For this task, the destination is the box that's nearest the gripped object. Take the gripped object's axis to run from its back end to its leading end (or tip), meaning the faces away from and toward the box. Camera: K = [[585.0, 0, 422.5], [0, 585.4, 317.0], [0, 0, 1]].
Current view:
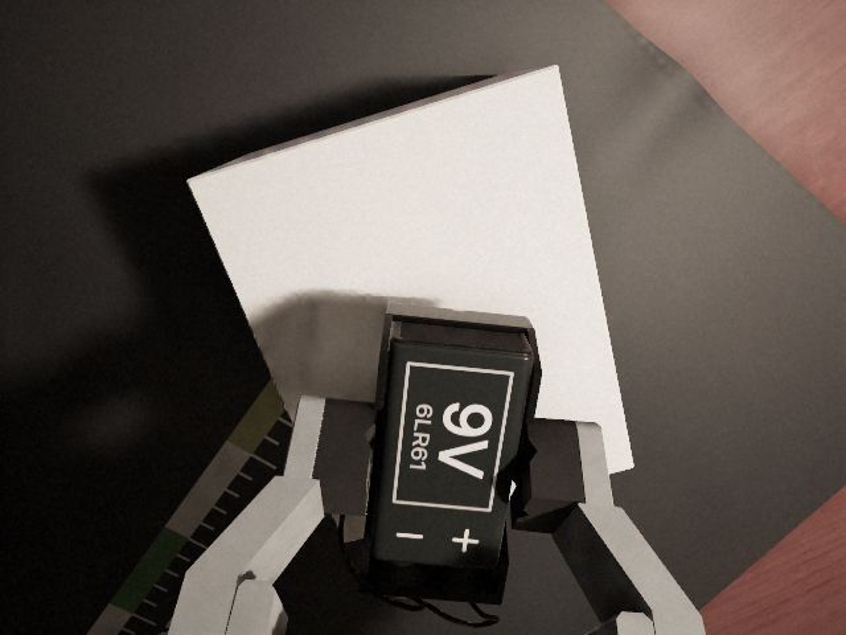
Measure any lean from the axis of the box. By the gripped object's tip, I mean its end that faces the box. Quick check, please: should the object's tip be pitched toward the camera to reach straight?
Yes
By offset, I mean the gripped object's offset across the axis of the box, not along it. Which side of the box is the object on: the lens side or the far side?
the far side
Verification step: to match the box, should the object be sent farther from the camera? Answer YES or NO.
NO
